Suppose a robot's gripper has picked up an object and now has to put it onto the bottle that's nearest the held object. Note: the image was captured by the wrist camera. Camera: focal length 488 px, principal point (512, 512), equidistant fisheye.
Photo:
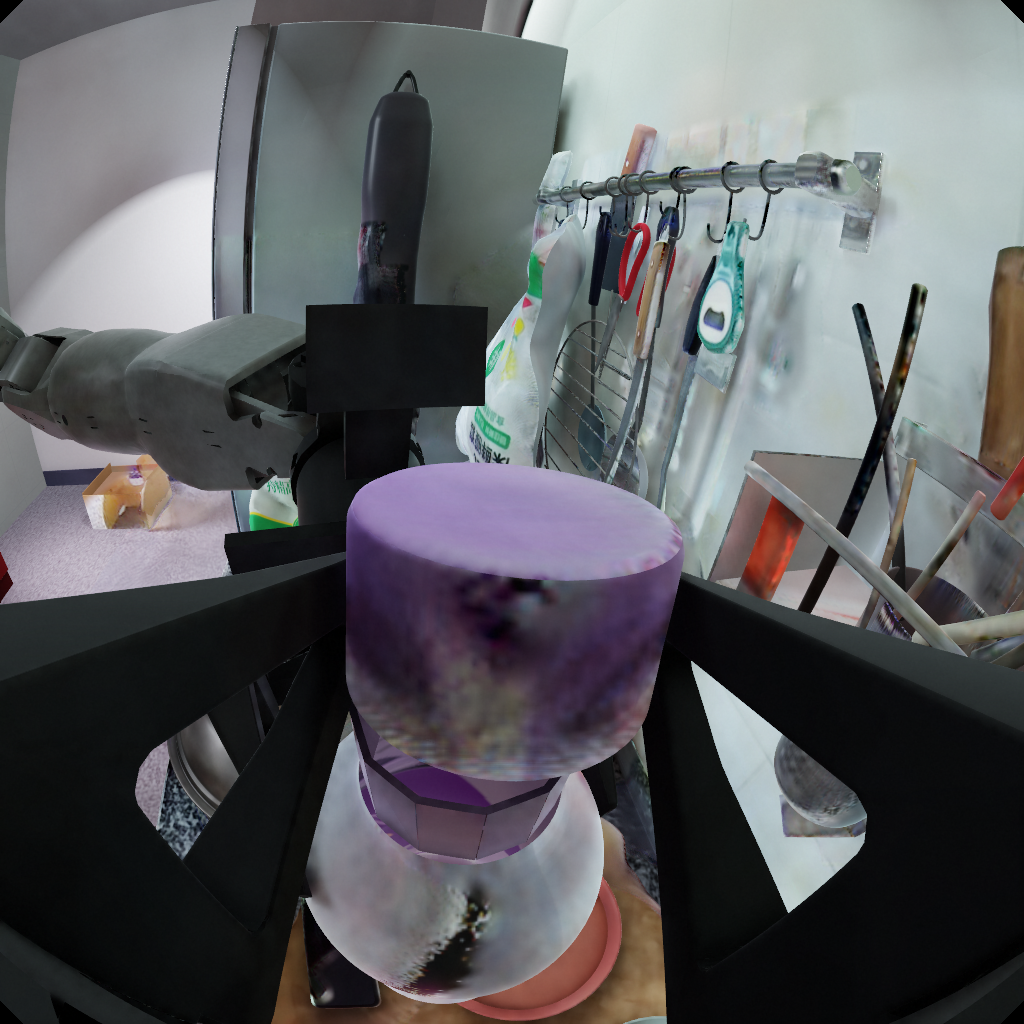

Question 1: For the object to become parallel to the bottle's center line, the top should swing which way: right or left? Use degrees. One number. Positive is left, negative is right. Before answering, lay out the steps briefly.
Bottom at (500, 667)
20 mm back along its center line: (513, 554)
If it were straight, that would be at (516, 571)
The difference has a component of 4.6 px left
At about 7.21 px/mm, that's 4.6 / 7.21 = 0.6 mm
Its top leans asin(0.6 / 20) = 2° that way, so its bottom points right
Final answer: -2
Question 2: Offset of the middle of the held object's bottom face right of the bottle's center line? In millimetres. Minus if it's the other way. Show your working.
Bottom at (500, 667), bottle at (469, 706)
Gap along the axis ≈ 12.3 mm
Pushed straight on, it lands at (492, 710)
Its miss has a component of 23.3 px right
Scale that way ≈ 5.61 px/mm
Offset = 23.3 / 5.61 = 4.2 mm
Final answer: 4.2
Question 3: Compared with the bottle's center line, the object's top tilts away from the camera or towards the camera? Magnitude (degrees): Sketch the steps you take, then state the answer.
If it were straight, the object would be seen about 41° from end-on
It's seen about 53° from end-on
Its top leans 53 - 41 = 12° away from the camera, so its bottom points towards the camera
Final answer: 12° away
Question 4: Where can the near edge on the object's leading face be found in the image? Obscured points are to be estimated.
(486, 782)
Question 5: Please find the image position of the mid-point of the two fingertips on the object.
(504, 593)
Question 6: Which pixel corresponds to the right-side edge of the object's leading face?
(646, 678)
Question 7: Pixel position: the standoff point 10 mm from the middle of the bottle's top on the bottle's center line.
(473, 672)
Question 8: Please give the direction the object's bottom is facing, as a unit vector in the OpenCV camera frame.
[-0.11, 0.94, 0.32]
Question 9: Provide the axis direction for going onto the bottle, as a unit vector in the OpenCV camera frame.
[-0.13, 0.85, 0.52]
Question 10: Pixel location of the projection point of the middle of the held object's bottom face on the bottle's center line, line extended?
(474, 663)
